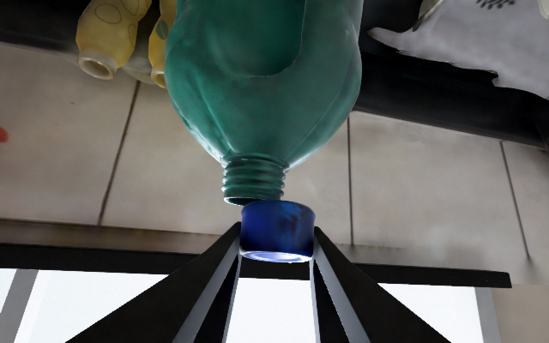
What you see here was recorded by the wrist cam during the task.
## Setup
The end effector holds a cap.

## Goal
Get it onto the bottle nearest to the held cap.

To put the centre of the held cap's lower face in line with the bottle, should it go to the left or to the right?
left
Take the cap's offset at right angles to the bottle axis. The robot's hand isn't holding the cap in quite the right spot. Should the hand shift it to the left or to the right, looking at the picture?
It should shift it to the left.
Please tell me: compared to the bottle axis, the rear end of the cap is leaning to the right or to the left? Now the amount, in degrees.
0°
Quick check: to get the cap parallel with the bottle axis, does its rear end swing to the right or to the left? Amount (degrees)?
0°
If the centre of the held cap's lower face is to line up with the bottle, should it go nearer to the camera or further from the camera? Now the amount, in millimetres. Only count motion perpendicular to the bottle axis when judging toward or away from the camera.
Can't tell exactly from this view: probably between 9 mm nearer and 3 mm further. A closer look or another angle would help.
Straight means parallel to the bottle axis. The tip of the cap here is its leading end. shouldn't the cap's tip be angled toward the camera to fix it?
yes
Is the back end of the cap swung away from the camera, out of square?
No
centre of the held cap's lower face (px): [278, 212]
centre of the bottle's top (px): [251, 202]
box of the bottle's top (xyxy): [223, 196, 279, 207]
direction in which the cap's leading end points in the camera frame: [0.06, -0.88, 0.46]
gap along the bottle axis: 4 mm
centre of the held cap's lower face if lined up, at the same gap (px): [251, 210]
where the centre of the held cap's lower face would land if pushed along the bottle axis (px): [278, 204]
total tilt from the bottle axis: 10°
